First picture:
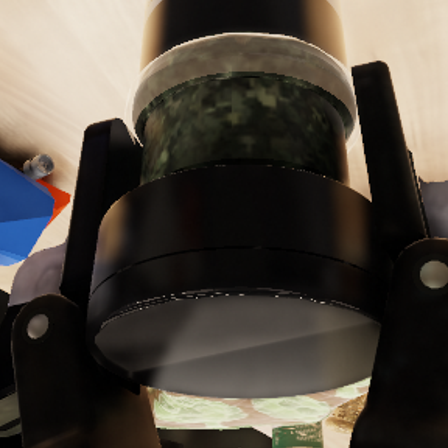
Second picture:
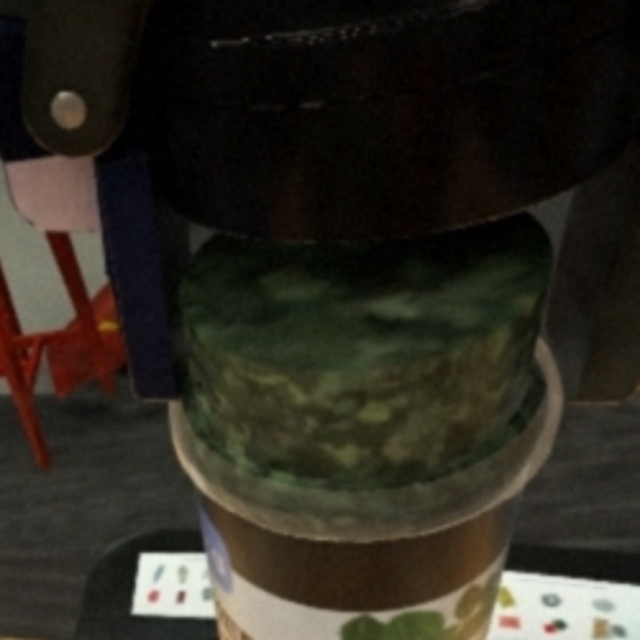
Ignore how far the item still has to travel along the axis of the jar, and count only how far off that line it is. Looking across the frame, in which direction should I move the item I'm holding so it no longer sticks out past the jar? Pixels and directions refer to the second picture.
To the left.

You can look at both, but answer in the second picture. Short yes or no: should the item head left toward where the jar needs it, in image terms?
Yes

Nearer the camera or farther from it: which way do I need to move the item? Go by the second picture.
Nearer the camera.

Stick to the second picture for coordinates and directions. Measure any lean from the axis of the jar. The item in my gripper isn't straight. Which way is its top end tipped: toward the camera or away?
Away from the camera.

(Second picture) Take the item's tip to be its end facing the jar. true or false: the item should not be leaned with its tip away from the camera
false
